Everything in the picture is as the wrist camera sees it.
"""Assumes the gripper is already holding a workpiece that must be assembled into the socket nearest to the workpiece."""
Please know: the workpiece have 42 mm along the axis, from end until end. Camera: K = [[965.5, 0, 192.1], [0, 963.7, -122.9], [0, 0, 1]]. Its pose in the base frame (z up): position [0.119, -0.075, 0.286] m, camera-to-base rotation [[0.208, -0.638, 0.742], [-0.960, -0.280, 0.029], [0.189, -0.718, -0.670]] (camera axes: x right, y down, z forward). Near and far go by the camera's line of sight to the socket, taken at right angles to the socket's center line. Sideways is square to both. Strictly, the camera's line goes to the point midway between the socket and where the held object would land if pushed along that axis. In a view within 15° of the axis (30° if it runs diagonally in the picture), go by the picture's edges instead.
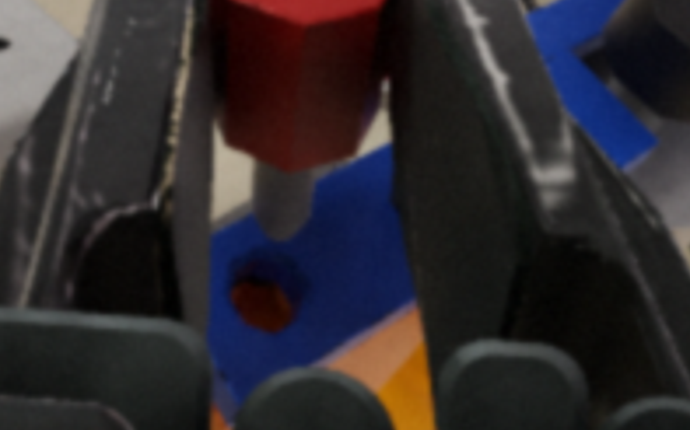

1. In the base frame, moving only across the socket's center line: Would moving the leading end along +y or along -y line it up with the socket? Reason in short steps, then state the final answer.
Move right ≈ 2.5 mm, along [-0.30, -0.95, 0.00]
Move farther from the camera ≈ -5.5 mm, along [0.95, -0.30, 0.00]
y: 2.5 × -0.95 + -5.5 × -0.3 = -0.7 mm
Answer: -y

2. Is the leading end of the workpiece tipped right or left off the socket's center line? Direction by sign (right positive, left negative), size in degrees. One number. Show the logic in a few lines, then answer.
Leading end at [278, 226]
30 mm back along its center line: [296, 45]
If it were straight, that would be at [355, 80]
The difference has a component of 68.5 px left
At about 10.37 px/mm, that's 68.5 / 10.37 = 6.6 mm
Its back end leans asin(6.6 / 30) = 13° that way, so its leading end points right
Answer: 13

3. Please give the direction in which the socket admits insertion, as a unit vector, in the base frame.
[0.00, 0.00, -1.00]

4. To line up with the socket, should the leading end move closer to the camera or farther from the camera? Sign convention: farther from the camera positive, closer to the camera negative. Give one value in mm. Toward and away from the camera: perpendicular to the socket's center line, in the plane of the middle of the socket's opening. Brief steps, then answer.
Leading end at [278, 226], socket at [268, 291]
Gap along the axis ≈ 4.0 mm
Pushed straight in, it lands at [270, 242]
Its miss has a component of 42.5 px farther from the camera
Scale that way ≈ 7.71 px/mm
Offset = 42.5 / 7.71 = 5.5 mm
Answer: -5.5

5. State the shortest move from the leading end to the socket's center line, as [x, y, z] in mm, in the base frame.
[-6.0, -0.7, 0.0]

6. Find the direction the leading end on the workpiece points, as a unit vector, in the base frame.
[-0.09, -0.20, -0.98]

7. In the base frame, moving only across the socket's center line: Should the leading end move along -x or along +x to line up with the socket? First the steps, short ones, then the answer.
Move right ≈ 2.5 mm, along [-0.30, -0.95, 0.00]
Move farther from the camera ≈ -5.5 mm, along [0.95, -0.30, 0.00]
x: 2.5 × -0.3 + -5.5 × 0.95 = -6.0 mm
Answer: -x

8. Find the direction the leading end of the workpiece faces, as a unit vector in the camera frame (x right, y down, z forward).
[-0.01, 0.81, 0.58]
